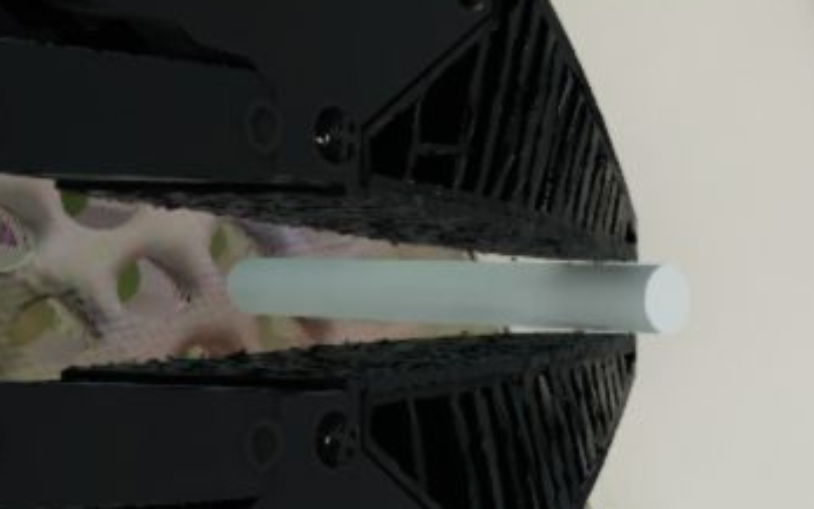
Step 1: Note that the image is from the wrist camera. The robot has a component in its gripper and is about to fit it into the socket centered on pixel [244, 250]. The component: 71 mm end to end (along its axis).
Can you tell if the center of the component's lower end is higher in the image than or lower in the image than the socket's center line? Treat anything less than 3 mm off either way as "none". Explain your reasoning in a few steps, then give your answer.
Leading end at (250, 286), socket at (244, 250)
Gap along the axis ≈ 3.7 mm
Pushed straight in, it lands at (239, 283)
Its miss has a component of 33.7 px toward the bottom of the picture
Scale that way ≈ 7.11 px/mm
Offset = 33.7 / 7.11 = 4.7 mm
Final answer: Lower

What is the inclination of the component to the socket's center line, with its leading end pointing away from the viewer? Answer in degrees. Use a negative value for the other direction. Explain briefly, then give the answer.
Leading end at (250, 286)
50 mm back along its center line: (535, 295)
If it were straight, that would be at (416, 323)
The difference has a component of 121.3 px away from the viewer
At about 7.93 px/mm, that's 121.3 / 7.93 = 15.3 mm
Its back end leans asin(15.3 / 50) = 18° that way, so its leading end points toward the viewer
Final answer: -18

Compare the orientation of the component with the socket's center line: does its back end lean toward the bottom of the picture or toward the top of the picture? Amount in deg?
7° up

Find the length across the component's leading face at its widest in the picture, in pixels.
56

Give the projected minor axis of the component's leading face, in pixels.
51
